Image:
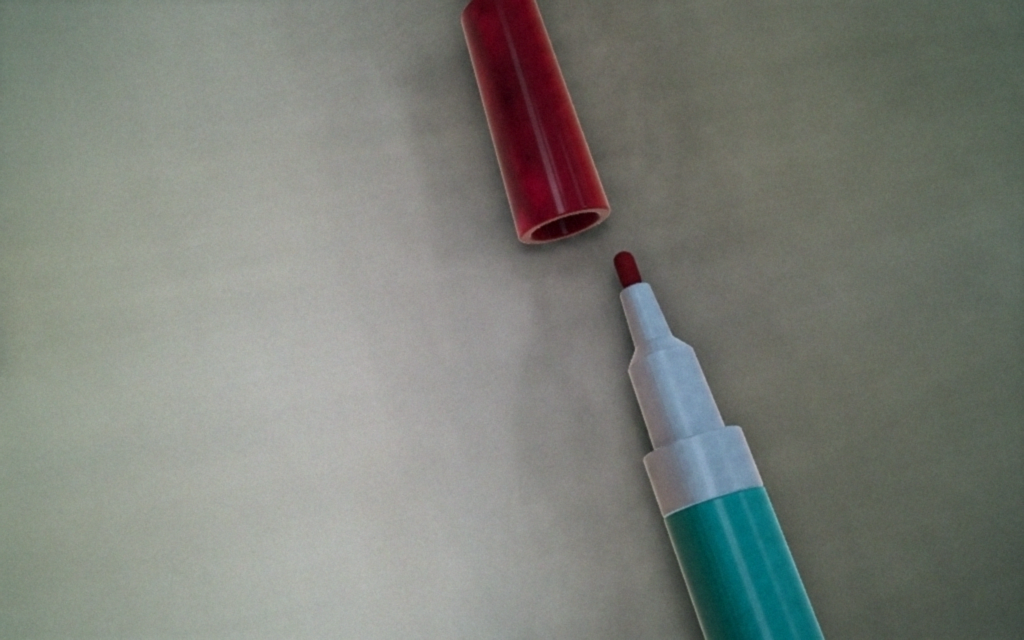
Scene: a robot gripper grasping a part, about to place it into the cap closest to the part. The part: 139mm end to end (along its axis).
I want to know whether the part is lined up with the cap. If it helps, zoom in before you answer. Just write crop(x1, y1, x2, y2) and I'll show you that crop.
crop(440, 160, 750, 470)
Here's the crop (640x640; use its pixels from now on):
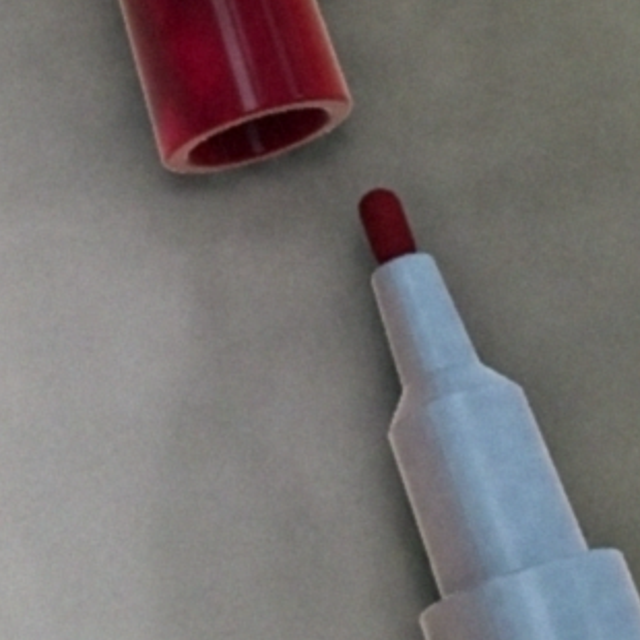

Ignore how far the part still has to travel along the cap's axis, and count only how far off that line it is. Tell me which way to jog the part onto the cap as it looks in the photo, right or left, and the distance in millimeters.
Left, 7.8 millimeters

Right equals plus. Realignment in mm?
-7.8 mm

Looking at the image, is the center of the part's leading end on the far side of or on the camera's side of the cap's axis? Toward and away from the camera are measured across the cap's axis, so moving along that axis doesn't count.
camera's side

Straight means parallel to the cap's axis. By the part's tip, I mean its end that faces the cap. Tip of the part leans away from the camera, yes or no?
Yes

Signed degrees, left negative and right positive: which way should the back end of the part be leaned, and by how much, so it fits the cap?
-2°

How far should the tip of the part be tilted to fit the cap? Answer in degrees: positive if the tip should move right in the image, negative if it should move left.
+2°

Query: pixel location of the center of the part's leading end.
(373, 191)

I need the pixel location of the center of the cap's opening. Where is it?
(258, 137)

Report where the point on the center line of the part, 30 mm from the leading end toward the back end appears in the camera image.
(499, 532)

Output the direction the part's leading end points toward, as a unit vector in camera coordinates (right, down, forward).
[-0.28, -0.90, 0.34]

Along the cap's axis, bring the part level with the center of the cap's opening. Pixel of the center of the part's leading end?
(345, 104)

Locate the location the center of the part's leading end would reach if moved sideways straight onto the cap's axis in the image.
(284, 223)

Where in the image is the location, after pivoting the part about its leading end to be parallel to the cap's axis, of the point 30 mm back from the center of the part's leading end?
(485, 542)
